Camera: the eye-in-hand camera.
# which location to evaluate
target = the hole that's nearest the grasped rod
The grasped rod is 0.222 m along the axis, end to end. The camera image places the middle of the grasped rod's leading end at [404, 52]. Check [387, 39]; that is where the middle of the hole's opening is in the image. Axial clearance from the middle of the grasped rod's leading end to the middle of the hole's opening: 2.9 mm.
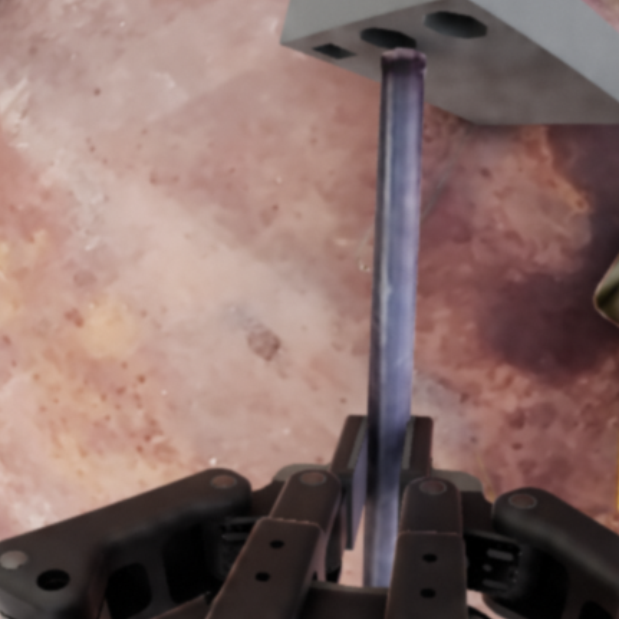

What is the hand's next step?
Swing the grasped rod's tail end 8° left, pivoting on its leading end. Shift the grasped rod 5 mm left. Then slide it straight in.

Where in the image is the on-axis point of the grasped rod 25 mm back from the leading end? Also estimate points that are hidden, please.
[400, 141]

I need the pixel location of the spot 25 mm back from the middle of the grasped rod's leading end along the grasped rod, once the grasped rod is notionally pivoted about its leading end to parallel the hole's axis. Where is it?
[387, 139]

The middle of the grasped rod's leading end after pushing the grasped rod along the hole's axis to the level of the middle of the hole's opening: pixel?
[405, 43]
